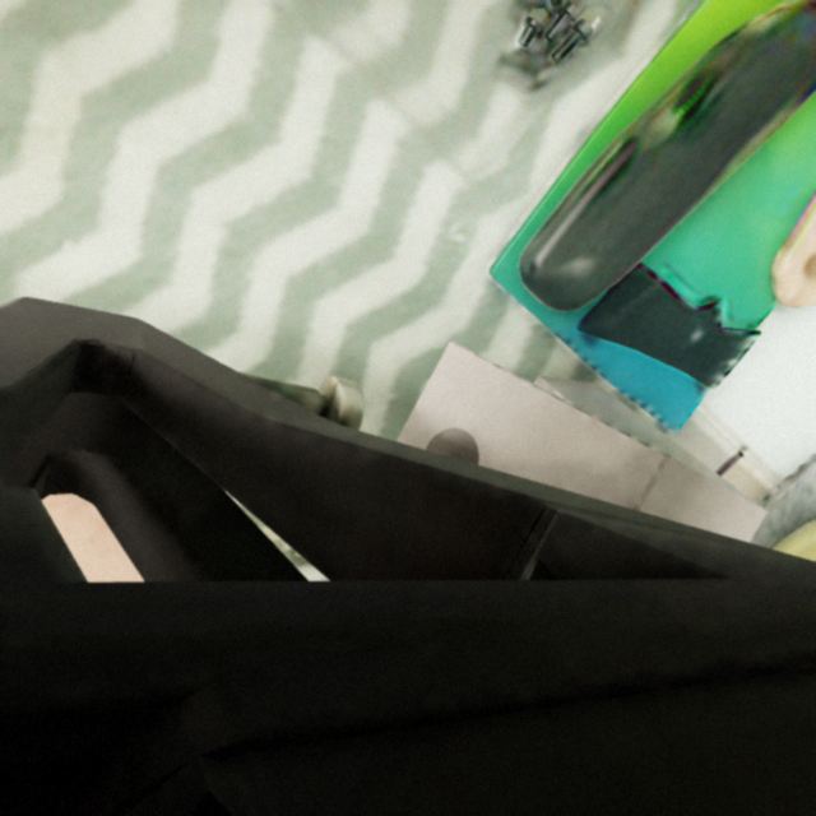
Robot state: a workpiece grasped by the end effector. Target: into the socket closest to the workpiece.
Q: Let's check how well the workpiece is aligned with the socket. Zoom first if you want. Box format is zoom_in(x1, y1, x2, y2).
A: zoom_in(300, 280, 540, 520)
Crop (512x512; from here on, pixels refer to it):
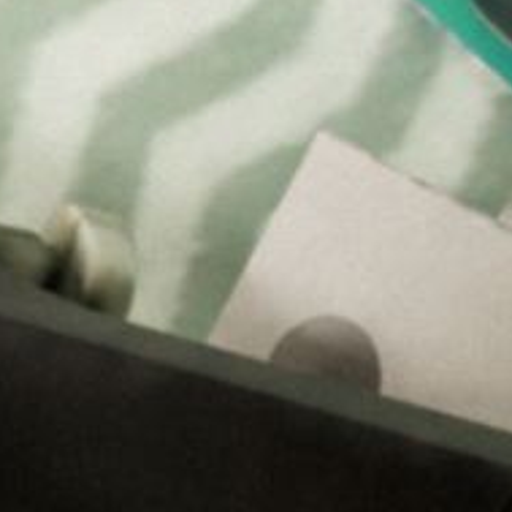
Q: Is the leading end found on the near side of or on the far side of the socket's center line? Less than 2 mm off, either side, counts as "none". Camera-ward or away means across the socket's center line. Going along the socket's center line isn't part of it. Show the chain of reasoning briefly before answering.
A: Leading end at (109, 290), socket at (319, 386)
Gap along the axis ≈ 24.5 mm
Pushed straight in, it lands at (317, 364)
Its miss has a component of 8.7 px to the far side
Scale that way ≈ 10.29 px/mm
Offset = 8.7 / 10.29 = 0.8 mm
Answer: none
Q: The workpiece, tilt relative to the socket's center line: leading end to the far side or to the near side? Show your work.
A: If it were straight, the workpiece would be seen about 45° from end-on
It's seen about 64° from end-on
Its back end leans 64 - 45 = 19° to the far side, so its leading end points to the near side
Answer: near side
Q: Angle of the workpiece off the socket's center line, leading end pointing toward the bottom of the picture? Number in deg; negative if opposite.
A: -7
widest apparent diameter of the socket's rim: 148 px
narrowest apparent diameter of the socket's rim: 118 px
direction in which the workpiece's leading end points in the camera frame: [0.84, 0.18, 0.51]
